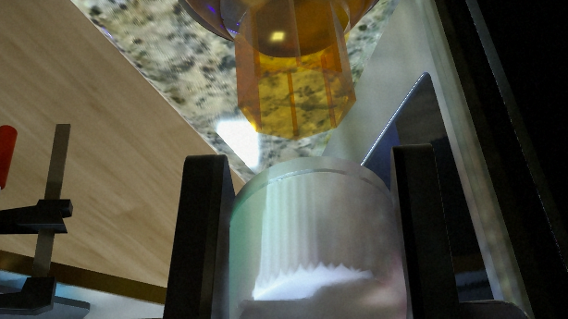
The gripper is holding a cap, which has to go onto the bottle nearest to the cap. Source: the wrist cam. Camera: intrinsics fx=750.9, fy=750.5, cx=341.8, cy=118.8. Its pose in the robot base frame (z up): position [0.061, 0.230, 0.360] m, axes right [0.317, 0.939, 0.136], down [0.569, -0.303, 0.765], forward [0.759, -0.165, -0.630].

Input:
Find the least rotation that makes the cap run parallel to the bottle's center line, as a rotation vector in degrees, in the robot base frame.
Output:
[2, 10, 0]
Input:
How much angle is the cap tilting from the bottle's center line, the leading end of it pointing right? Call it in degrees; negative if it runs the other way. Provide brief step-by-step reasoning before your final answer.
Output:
Leading end at (312, 216)
20 mm back along its center line: (322, 306)
If it were straight, that would be at (325, 317)
The difference has a component of 1.7 px left
At about 6.01 px/mm, that's 1.7 / 6.01 = 0.3 mm
Its rear end leans asin(0.3 / 20) = 1° that way, so its leading end points right
Answer: +1
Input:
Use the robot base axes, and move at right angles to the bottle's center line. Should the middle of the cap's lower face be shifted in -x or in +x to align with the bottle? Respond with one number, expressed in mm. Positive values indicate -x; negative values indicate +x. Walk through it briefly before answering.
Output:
Move right ≈ 0.1 mm, along [0.28, 0.96, 0.00]
Move away from the camera ≈ 5.8 mm, along [0.96, -0.28, 0.00]
x: 0.1 × 0.28 + 5.8 × 0.96 = 5.6 mm
Answer: -5.6
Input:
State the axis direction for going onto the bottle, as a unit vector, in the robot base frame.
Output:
[0.00, 0.00, -1.00]
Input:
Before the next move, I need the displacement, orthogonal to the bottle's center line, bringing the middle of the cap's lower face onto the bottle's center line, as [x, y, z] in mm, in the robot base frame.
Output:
[5.6, -1.6, 0.0]
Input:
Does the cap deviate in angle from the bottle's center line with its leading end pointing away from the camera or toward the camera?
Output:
Away
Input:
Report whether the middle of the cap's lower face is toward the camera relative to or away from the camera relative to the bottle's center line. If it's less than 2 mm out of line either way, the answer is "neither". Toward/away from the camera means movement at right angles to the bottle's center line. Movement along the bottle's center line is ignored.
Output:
Toward
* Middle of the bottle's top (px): (297, 103)
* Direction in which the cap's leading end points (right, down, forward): [-0.11, -0.64, 0.76]
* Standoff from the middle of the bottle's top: 32.7 mm
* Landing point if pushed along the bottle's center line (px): (295, 86)
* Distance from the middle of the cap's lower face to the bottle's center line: 5.8 mm
